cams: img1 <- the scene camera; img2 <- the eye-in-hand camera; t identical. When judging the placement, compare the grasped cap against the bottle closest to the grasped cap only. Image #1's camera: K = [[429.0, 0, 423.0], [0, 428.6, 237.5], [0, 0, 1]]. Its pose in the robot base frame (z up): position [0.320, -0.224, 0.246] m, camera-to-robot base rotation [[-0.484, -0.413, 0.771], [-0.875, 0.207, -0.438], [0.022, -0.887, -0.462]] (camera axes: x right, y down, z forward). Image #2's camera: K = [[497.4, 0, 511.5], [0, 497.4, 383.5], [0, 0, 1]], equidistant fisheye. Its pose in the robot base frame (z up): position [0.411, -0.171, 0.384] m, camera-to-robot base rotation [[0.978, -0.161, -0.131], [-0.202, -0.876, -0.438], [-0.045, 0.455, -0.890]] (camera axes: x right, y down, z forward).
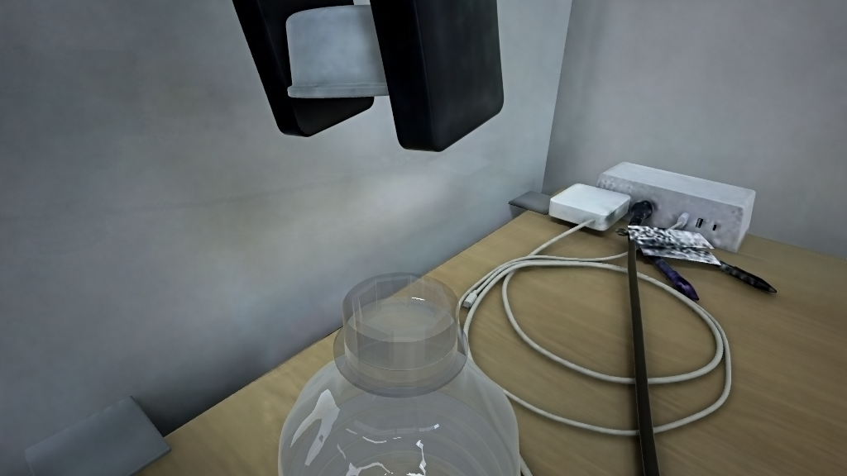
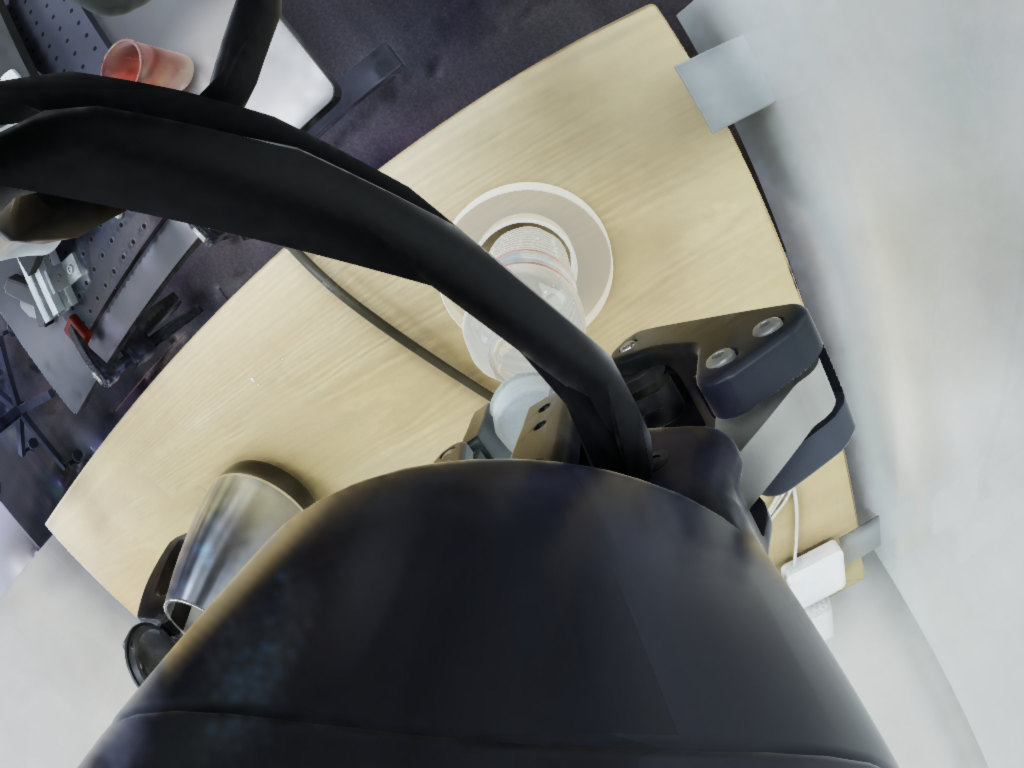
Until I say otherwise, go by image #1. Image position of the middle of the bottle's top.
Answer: (401, 302)
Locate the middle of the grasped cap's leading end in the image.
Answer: (373, 92)
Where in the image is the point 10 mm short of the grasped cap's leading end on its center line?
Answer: (368, 29)
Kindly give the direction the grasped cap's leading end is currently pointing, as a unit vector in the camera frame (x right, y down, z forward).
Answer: [0.04, 0.93, 0.36]
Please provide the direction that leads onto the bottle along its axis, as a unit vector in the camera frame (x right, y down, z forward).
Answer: [-0.02, 0.89, 0.46]
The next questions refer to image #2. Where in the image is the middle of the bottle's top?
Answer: (521, 366)
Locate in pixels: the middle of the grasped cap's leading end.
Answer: (531, 408)
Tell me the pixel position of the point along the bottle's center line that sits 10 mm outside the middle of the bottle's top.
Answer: (520, 376)
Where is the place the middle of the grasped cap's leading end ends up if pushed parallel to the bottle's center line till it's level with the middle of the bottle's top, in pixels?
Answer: (532, 358)
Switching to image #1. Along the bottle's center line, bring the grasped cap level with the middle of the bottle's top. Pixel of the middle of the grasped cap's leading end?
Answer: (379, 293)
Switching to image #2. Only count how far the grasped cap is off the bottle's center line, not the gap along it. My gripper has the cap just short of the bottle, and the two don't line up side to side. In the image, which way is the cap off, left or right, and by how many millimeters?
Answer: Right, 4.4 mm
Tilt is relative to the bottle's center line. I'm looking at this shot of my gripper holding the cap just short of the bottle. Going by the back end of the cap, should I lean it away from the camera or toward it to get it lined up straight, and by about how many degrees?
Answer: Away from the camera, 2°
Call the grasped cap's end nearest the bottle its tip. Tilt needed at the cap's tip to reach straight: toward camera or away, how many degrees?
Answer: Toward, 2°
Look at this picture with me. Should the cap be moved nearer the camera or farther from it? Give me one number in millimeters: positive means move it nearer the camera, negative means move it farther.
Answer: -3.9 mm
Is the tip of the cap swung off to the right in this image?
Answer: No.
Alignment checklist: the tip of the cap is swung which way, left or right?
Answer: left
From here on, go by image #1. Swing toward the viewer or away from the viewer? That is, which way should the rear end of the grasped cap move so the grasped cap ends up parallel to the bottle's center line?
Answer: Toward
